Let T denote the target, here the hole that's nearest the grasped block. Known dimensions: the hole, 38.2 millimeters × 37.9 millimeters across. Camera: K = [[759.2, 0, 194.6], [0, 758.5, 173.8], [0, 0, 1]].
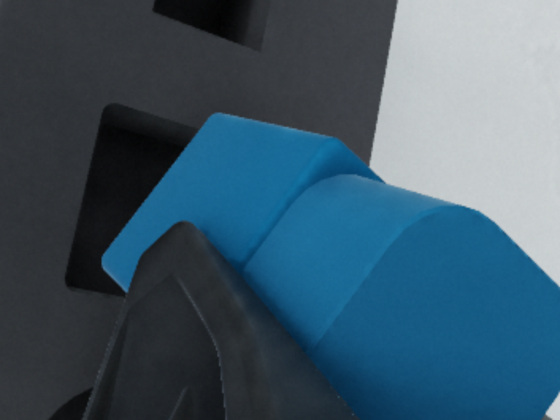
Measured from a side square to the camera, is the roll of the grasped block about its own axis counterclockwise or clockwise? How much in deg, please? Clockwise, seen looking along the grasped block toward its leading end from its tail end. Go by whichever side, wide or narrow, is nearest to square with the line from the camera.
clockwise, 8°
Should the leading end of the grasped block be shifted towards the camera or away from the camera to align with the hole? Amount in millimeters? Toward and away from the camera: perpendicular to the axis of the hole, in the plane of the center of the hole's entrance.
away, 2 mm
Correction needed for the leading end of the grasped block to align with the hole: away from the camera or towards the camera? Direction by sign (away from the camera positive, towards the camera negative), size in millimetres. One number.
2
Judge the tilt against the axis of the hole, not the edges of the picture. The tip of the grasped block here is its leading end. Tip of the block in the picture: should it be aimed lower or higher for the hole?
lower
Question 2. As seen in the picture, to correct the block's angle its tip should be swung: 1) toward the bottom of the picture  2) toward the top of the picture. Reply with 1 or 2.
1
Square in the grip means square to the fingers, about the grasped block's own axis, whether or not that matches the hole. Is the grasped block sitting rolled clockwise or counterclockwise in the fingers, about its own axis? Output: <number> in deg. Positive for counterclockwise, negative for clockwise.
-15
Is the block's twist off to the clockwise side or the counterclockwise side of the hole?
clockwise
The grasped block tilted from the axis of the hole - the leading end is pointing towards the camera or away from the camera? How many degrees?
away, 6°
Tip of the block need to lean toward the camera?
Yes
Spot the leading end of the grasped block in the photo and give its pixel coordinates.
(226, 240)
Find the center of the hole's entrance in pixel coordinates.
(170, 214)
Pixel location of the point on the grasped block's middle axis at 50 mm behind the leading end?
(399, 341)
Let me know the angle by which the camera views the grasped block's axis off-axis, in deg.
26°
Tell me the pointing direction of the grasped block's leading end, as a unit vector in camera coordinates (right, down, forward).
[-0.34, -0.14, 0.93]
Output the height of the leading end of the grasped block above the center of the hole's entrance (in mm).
28 mm
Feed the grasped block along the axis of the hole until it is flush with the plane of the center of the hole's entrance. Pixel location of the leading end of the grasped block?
(159, 235)
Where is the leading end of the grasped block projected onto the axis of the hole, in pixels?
(238, 215)
